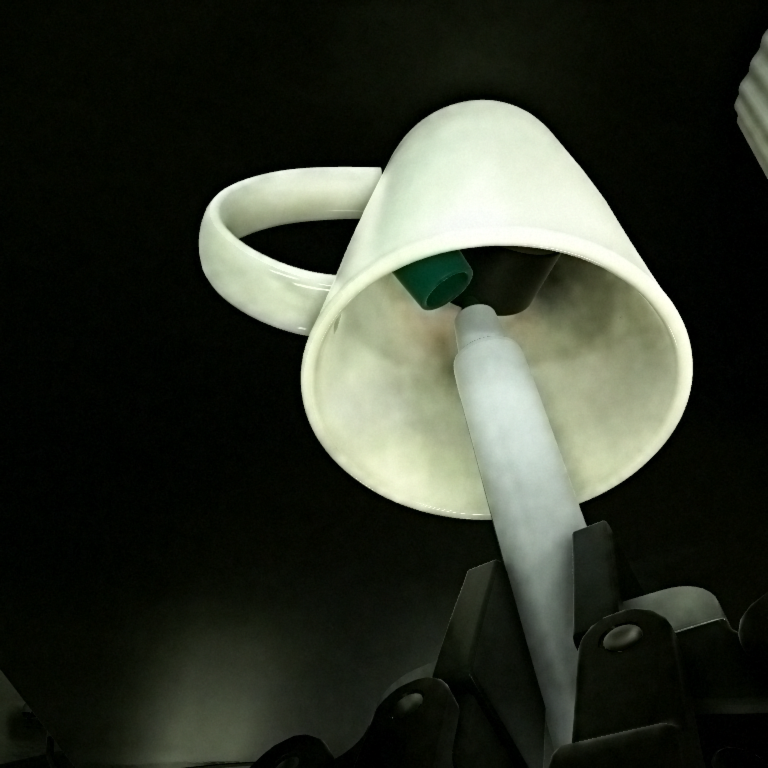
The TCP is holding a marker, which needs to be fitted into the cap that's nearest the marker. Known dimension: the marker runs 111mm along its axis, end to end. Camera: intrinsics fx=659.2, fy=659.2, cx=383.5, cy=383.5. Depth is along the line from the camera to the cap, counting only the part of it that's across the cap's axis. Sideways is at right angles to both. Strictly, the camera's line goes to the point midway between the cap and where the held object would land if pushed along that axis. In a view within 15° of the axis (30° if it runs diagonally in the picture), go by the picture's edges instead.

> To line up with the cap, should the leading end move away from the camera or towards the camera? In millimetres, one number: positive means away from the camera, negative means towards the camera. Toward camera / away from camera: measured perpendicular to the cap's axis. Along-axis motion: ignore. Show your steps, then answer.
Leading end at (468, 299), cap at (447, 290)
Gap along the axis ≈ 3.4 mm
Pushed straight in, it lands at (461, 290)
Its miss has a component of 7.8 px away from the camera
Scale that way ≈ 1.38 px/mm
Offset = 7.8 / 1.38 = 5.7 mm
Answer: -5.7
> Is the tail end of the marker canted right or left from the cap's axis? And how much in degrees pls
13 degrees left
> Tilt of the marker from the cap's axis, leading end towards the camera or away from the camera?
Away
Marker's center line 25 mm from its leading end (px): (490, 371)
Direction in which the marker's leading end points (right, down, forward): [-0.14, -0.77, 0.62]
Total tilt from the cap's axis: 28 degrees
